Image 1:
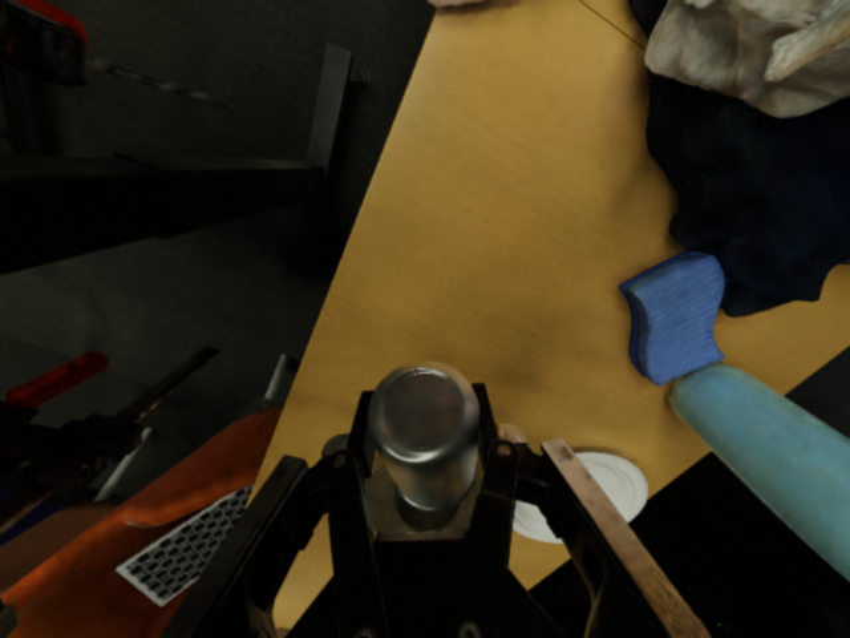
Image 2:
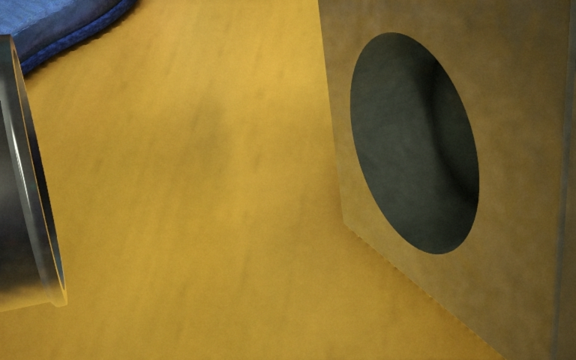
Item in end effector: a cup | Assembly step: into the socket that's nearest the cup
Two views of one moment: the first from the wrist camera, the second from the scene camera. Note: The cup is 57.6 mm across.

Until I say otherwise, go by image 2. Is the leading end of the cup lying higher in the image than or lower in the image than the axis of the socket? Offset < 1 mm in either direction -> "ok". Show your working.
Leading end at [41, 172], socket at [403, 146]
Gap along the axis ≈ 86.7 mm
Pushed straight in, it lands at [389, 85]
Its miss has a component of 62.8 px toward the top of the picture
Scale that way ≈ 3.81 px/mm
Offset = 62.8 / 3.81 = 16.5 mm
=> higher
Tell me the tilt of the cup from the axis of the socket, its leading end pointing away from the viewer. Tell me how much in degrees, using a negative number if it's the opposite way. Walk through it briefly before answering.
If it were straight, the cup would be seen about 96° from end-on
It's seen about 92° from end-on
Its rear end leans 96 - 92 = 4° toward the viewer, so its leading end points away from the viewer
=> 4
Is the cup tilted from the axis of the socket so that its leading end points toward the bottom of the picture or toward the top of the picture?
down
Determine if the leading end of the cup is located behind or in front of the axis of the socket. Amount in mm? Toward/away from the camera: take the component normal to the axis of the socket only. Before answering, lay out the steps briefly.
Image 2: leading end at [41, 172], socket at [403, 146]
Image 1: leading end at [433, 461], socket at [427, 491]
Let g be the gap along the axis, d the offset away from image 2's camera, and s the offset downward in image 2
s ≈ -16.5 mm
In image 2 it looks 74.6 mm out along the axis: 0.87 g + 0.49 d + 0.03 s = 74.6
In image 1 it looks 9.2 mm across the axis (right is positive): 0.8 d - 0.6 s = 9.2
Solving: g = 86.8 mm, d = -0.9 mm
=> in front, 0.9 mm
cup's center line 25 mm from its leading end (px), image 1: [431, 448]
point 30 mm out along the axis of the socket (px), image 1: [423, 478]
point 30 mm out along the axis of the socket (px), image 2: [300, 176]
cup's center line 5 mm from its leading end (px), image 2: [15, 176]
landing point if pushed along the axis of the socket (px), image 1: [442, 504]
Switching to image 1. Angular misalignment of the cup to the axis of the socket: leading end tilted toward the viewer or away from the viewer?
away
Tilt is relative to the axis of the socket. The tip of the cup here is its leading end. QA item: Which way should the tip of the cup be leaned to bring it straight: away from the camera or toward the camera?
The tip should be leaned 6° toward the camera.
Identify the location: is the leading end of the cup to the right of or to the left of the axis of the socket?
right
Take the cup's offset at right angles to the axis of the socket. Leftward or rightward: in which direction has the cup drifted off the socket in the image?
Rightward
